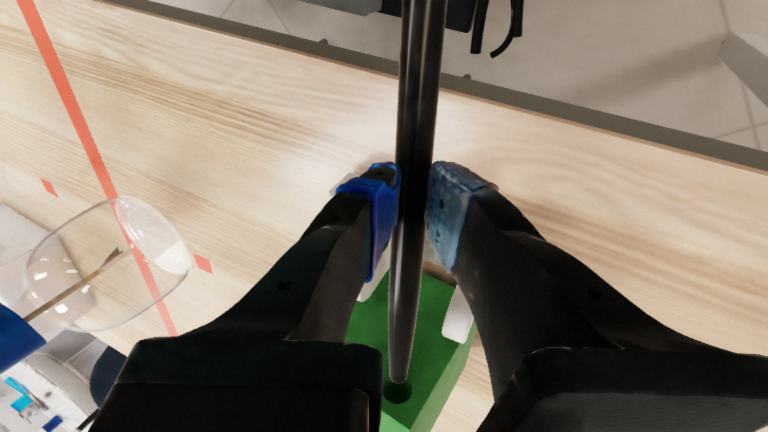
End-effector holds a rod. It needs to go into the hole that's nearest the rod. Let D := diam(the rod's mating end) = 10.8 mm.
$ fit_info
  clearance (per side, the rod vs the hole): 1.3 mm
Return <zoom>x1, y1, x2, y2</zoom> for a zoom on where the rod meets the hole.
<zoom>340, 320, 440, 420</zoom>
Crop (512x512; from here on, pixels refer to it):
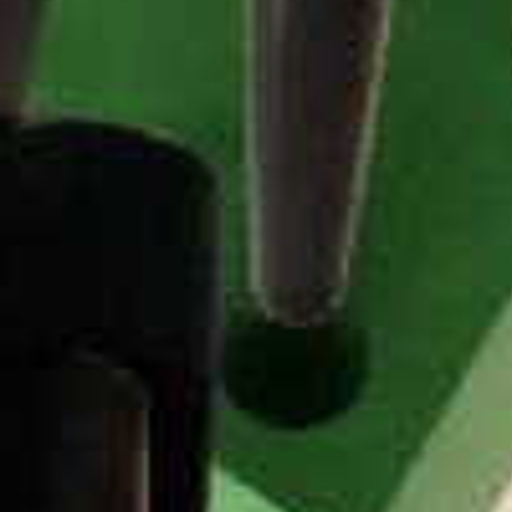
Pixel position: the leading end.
x=296, y=303
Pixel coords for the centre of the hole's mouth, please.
x=291, y=348
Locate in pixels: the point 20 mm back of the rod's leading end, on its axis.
x=310, y=115
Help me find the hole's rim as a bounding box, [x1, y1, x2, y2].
[211, 273, 371, 429]
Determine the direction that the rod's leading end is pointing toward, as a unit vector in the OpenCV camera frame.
[-0.03, 0.90, 0.43]
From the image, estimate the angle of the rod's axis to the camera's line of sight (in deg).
41 degrees
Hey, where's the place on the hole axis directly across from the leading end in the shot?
x=296, y=299
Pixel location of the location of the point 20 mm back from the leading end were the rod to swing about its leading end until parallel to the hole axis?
x=311, y=159
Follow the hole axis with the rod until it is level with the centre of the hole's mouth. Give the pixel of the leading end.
x=292, y=352
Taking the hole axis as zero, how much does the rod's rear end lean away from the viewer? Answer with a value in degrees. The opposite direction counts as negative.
12
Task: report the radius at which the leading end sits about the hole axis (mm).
0 mm
